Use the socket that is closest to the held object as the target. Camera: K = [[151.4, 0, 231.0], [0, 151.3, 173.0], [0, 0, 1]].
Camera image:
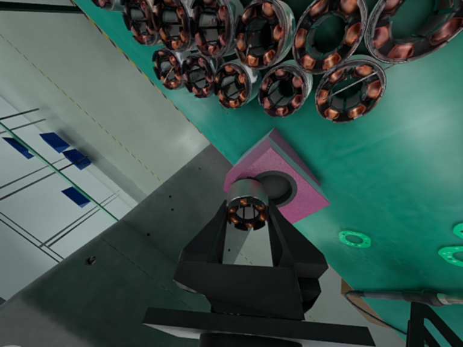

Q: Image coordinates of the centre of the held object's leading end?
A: [247, 190]
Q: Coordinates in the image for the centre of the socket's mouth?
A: [271, 191]
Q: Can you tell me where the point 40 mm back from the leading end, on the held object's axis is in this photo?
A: [247, 217]
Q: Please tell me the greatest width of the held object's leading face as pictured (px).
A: 34 px
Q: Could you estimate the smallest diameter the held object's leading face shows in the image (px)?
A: 26 px
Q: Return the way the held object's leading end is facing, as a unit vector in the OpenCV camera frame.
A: [0.09, -0.56, 0.83]
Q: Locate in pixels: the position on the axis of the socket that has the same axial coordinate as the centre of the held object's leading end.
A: [272, 194]
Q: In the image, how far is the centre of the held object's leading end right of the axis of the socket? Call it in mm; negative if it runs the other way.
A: -28.5
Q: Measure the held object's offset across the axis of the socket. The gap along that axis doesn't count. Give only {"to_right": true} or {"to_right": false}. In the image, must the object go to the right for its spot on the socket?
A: {"to_right": true}
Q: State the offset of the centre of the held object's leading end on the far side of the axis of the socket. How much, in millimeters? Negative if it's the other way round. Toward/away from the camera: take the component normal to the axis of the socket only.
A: -8.7
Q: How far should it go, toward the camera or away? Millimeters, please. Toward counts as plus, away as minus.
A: -8.7 mm
